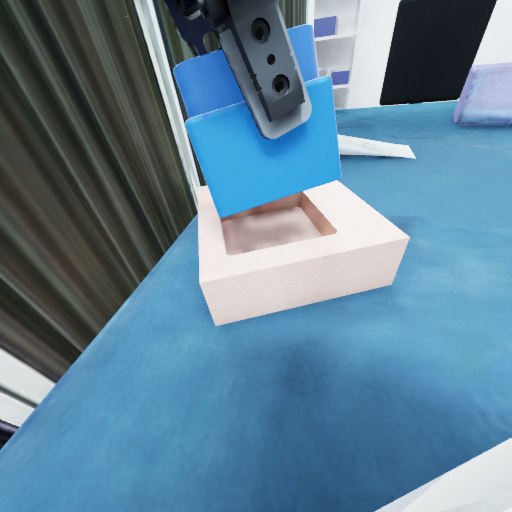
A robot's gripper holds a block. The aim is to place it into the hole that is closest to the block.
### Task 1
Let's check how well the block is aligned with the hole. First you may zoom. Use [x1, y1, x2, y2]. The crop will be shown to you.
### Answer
[150, 70, 400, 320]
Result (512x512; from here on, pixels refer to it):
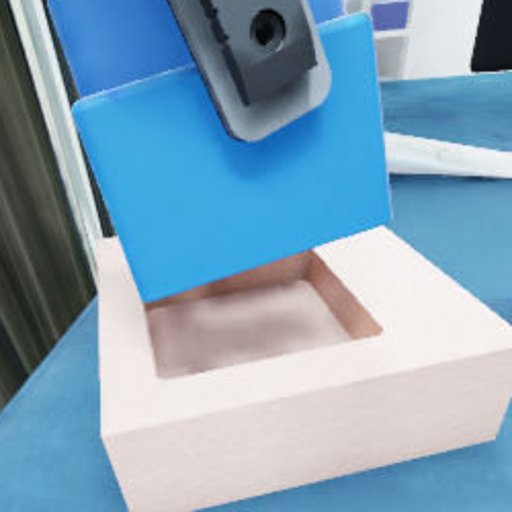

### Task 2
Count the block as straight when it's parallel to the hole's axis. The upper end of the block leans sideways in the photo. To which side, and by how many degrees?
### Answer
Left, 10°

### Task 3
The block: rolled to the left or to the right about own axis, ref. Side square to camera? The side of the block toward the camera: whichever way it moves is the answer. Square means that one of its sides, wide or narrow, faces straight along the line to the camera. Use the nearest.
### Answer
right

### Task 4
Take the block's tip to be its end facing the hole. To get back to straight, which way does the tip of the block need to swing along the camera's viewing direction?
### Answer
Away from the camera

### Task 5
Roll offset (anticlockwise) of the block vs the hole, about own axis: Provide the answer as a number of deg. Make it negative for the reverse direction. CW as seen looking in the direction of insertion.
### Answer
1

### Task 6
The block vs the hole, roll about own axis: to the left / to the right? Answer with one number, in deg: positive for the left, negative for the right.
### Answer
-1

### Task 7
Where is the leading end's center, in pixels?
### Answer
(241, 240)

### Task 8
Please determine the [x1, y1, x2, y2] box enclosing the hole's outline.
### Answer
[137, 241, 387, 382]

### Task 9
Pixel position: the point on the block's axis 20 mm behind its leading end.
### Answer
(223, 169)

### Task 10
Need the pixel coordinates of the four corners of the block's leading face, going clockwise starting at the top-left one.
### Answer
(135, 254), (306, 198), (398, 220), (142, 305)

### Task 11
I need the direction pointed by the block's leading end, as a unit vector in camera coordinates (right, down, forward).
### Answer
[0.27, 0.85, 0.46]

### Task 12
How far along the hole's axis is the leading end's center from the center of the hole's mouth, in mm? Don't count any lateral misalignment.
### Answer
20.0 mm

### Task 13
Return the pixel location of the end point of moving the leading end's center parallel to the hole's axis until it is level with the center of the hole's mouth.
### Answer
(245, 299)
